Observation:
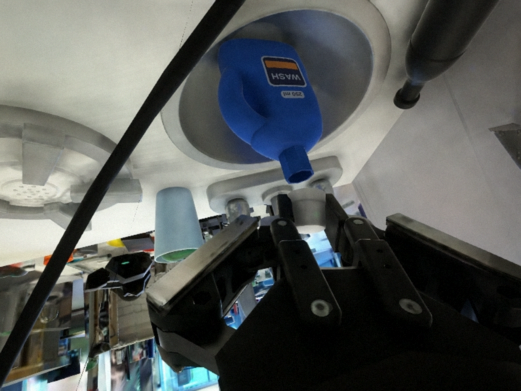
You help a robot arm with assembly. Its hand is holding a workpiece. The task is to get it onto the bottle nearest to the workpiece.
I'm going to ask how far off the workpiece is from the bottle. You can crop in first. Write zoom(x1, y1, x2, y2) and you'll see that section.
zoom(250, 150, 350, 250)
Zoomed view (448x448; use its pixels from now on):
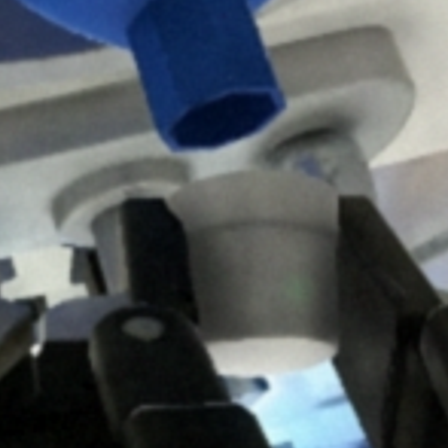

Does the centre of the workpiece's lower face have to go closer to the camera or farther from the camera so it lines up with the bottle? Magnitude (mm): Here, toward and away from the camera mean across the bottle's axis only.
farther, 0.5 mm

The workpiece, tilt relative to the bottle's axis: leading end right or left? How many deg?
right, 14°

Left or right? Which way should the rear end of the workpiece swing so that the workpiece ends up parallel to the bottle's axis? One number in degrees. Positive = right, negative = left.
14

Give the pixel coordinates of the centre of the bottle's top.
(223, 121)

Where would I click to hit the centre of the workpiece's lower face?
(248, 205)

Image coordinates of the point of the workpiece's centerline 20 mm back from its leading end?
(258, 337)

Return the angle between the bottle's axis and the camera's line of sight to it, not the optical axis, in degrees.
66°

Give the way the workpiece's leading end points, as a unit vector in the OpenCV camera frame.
[0.00, -0.92, 0.39]

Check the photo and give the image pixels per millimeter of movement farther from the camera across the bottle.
2.7

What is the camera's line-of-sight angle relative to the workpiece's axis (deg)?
67°

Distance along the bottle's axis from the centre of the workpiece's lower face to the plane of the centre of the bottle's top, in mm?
14.2 mm

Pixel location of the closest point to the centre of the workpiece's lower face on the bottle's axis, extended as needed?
(252, 205)

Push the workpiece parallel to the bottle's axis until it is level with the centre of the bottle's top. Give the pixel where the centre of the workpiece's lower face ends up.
(219, 121)
